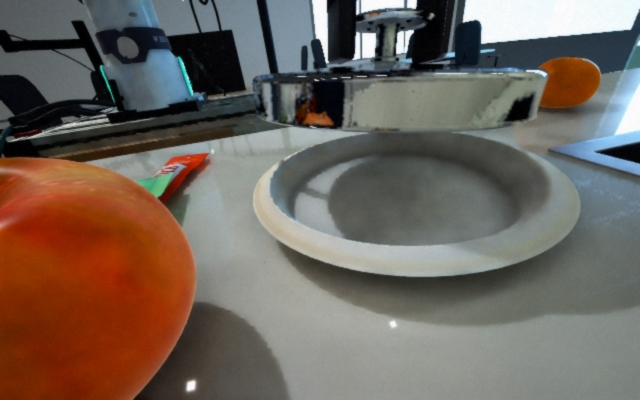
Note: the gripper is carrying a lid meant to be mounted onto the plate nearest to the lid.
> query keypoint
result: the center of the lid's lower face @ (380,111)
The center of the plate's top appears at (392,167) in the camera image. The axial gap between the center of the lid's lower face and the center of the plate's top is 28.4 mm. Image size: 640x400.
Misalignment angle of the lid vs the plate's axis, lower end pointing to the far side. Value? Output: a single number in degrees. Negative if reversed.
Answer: -5
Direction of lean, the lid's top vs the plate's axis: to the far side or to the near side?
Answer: far side
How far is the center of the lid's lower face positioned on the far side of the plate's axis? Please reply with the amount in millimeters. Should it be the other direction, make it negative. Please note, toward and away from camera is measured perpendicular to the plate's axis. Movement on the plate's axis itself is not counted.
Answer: 9.5
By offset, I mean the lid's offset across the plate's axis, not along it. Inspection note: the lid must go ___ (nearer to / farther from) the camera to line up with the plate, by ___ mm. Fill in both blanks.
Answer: Nearer to, 9.5 mm
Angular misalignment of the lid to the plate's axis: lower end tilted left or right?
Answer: left
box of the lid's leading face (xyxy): [256, 101, 534, 136]
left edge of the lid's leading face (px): (268,110)
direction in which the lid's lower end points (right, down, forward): [0.02, 0.90, 0.44]
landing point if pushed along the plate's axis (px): (380,161)
